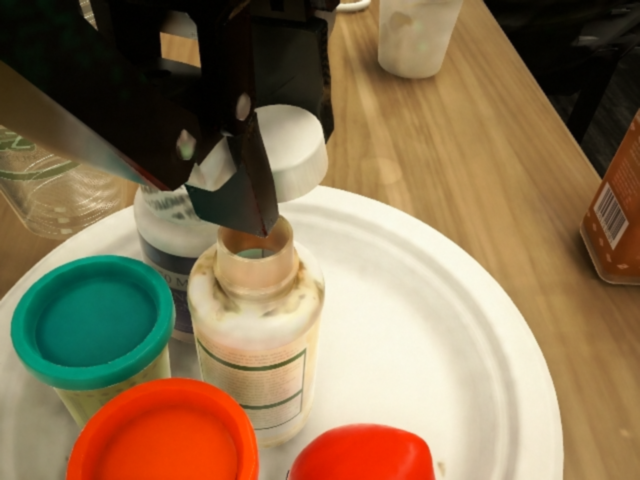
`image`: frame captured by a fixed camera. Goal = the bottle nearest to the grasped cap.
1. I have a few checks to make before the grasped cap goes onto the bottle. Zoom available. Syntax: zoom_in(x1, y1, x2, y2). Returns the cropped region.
zoom_in(150, 90, 370, 310)
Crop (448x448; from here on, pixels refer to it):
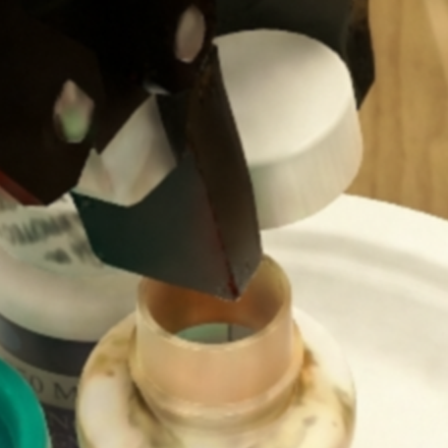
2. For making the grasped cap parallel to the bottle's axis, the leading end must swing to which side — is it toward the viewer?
yes
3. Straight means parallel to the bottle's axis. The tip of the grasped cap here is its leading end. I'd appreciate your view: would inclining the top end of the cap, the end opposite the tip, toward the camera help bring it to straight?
No
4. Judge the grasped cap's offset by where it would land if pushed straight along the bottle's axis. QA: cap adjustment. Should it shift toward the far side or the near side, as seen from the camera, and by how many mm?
Near side, 7.4 mm
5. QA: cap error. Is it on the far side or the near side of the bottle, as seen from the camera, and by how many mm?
Far side, 7.4 mm
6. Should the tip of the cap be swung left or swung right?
It should be swung left.
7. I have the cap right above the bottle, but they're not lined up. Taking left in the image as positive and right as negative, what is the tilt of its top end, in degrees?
10°
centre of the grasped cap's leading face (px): (261, 158)
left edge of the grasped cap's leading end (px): (159, 171)
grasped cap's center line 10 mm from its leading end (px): (248, 100)
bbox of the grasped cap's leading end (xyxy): [160, 92, 363, 233]
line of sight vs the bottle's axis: 45°
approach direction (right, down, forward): [-0.06, 0.70, 0.71]
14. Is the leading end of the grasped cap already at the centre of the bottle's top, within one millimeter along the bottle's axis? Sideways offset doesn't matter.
no
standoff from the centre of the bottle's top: 17.5 mm
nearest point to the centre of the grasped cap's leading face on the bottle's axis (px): (212, 194)
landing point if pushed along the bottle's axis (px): (259, 255)
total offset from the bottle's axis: 9.8 mm
